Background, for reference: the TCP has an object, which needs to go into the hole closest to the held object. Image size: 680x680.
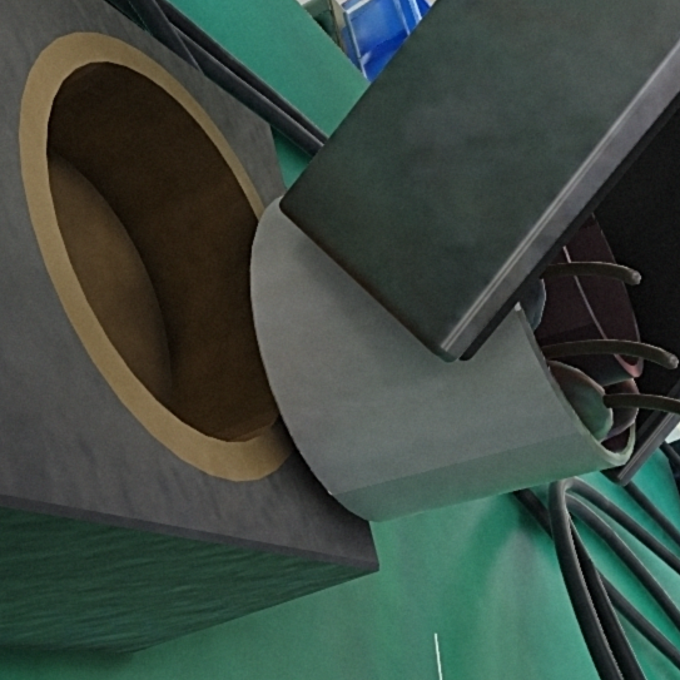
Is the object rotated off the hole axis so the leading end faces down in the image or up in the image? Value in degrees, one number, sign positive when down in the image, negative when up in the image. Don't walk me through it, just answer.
-4

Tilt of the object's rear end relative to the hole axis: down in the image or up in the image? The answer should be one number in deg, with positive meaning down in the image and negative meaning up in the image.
+4

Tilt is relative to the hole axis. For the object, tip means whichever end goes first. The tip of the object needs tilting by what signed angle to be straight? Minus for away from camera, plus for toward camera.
+4°

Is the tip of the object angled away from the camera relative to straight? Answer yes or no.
yes

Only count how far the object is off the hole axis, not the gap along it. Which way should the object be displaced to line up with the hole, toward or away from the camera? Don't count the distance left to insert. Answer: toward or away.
toward

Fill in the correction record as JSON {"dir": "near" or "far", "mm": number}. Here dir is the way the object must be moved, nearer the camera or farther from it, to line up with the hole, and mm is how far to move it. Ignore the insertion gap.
{"dir": "near", "mm": 24}

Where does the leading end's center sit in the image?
(339, 349)

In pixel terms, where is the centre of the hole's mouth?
(181, 240)

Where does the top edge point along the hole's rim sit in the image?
(105, 61)

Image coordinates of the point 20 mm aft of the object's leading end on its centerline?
(471, 306)

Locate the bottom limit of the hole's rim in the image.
(264, 433)

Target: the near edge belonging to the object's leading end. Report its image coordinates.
(270, 393)

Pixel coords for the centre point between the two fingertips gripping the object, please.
(462, 350)

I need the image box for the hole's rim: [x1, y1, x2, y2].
[47, 62, 290, 442]

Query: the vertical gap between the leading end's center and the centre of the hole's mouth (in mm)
4

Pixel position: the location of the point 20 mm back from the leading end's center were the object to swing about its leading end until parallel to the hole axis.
(468, 294)

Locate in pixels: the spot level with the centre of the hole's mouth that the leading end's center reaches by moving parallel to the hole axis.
(316, 359)

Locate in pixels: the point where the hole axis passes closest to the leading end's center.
(206, 227)

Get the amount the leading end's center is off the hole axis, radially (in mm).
32
